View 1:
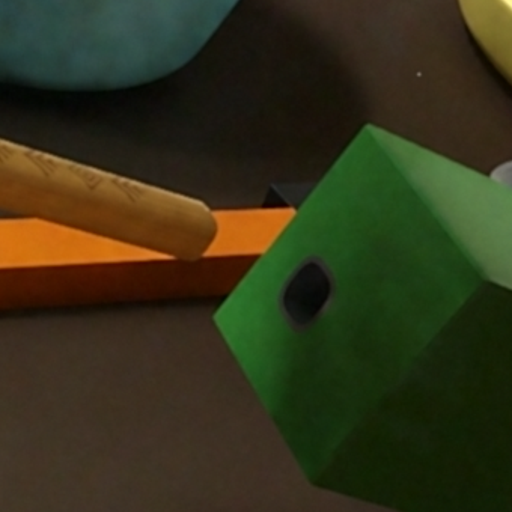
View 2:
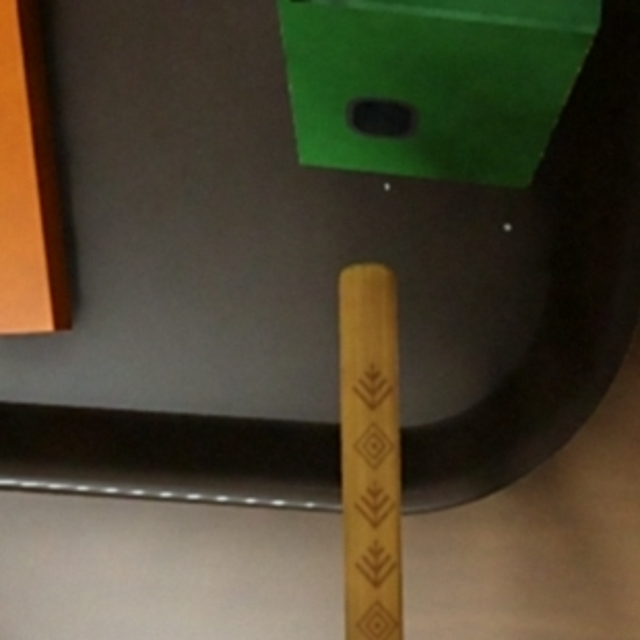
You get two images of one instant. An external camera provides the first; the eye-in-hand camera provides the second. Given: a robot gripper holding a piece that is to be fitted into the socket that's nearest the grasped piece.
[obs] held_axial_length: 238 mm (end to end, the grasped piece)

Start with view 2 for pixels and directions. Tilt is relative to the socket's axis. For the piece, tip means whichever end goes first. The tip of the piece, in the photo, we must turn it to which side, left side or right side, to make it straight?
right
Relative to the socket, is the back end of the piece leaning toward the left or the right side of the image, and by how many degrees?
Toward the right side, 7 degrees
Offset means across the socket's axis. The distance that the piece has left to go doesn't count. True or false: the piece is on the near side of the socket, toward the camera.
True
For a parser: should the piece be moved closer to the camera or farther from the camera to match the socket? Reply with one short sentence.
It should be moved farther from the camera.
